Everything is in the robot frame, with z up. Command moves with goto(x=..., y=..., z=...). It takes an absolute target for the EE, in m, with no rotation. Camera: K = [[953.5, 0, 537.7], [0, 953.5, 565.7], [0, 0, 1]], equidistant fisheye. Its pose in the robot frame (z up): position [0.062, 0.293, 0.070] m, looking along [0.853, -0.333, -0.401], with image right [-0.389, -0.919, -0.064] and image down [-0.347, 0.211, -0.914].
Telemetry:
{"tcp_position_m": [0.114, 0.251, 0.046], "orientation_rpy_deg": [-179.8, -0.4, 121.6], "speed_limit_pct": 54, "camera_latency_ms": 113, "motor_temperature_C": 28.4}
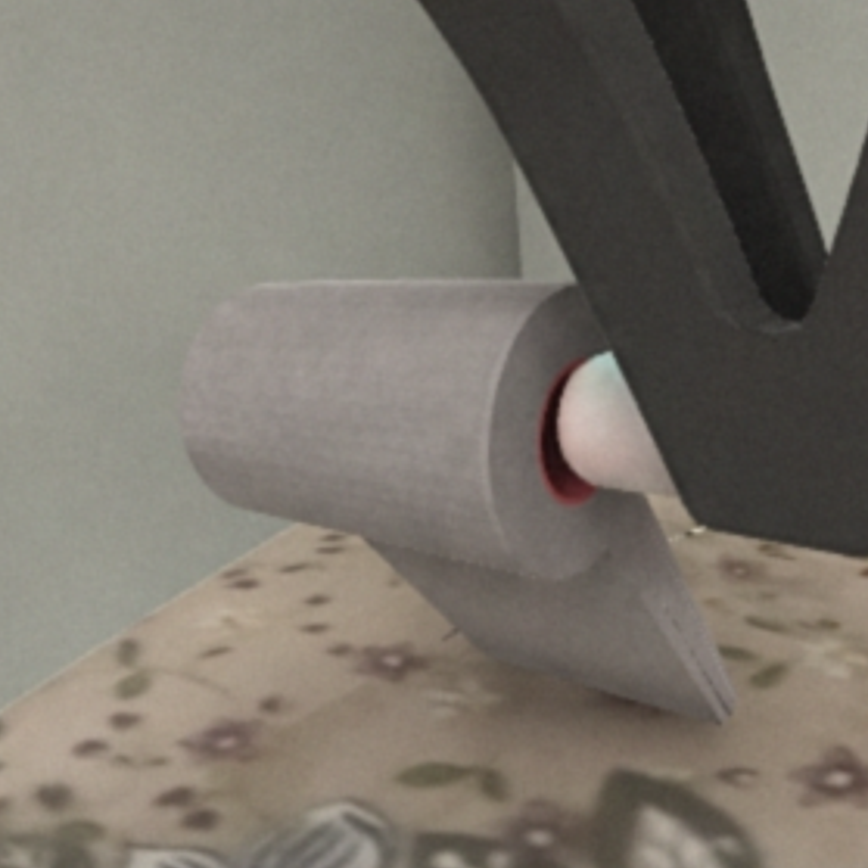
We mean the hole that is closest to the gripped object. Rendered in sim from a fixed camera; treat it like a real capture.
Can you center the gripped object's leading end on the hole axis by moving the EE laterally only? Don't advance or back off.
goto(x=0.115, y=0.249, z=0.044)
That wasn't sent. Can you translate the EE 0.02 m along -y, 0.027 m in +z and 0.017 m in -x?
goto(x=0.097, y=0.231, z=0.073)
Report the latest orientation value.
[-179.8, -0.4, 121.6]
